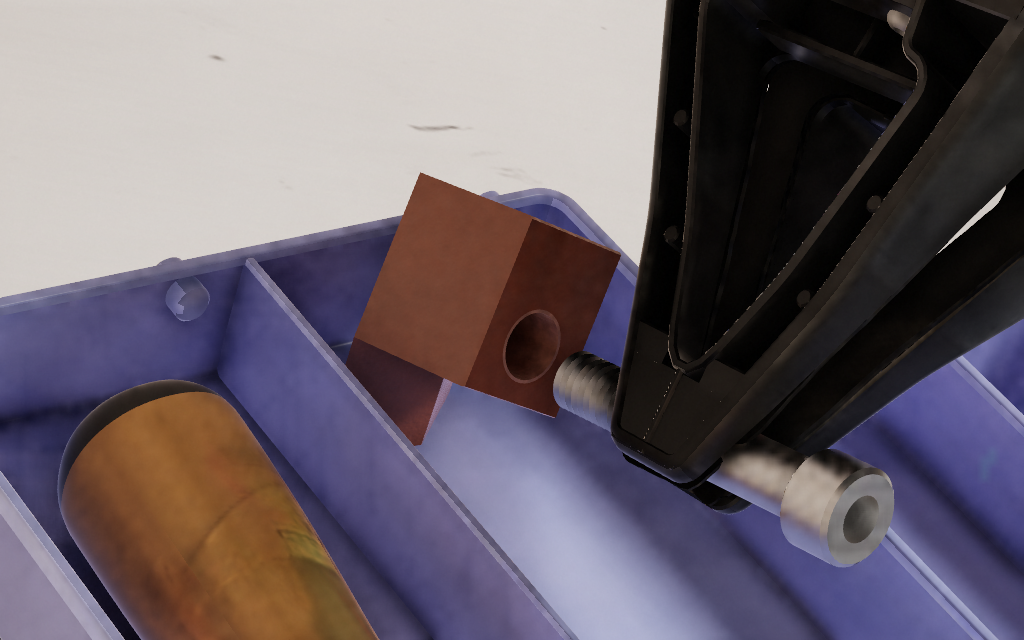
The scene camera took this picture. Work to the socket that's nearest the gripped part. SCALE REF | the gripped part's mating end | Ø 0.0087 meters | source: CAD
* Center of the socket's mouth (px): (531,346)
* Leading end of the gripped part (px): (573,378)
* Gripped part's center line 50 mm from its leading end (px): (827,503)
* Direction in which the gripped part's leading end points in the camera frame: [-0.65, -0.31, 0.69]
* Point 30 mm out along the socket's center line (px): (677,410)
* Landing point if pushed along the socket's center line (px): (525,357)
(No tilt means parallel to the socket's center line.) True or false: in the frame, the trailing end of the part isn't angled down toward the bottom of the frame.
False
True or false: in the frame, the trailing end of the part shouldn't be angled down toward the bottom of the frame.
True
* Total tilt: 2°
